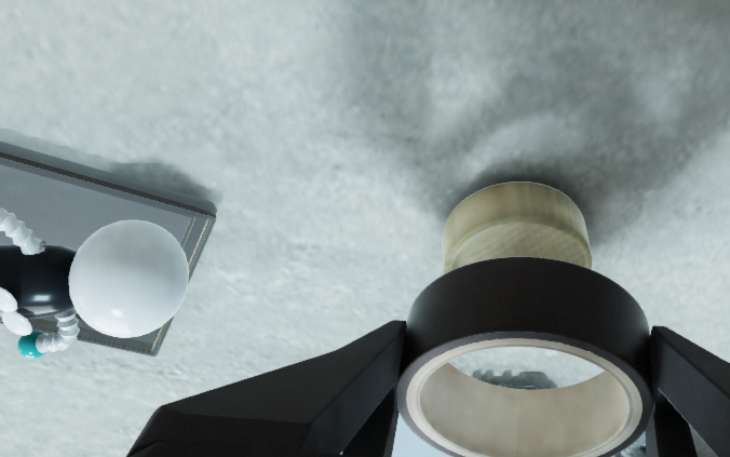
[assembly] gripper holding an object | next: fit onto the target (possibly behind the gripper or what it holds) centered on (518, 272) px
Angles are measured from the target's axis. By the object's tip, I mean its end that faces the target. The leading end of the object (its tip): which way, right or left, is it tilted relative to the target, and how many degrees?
Right, 8.7°
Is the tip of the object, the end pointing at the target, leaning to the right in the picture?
Yes
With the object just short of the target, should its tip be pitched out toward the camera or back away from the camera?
Back away from the camera
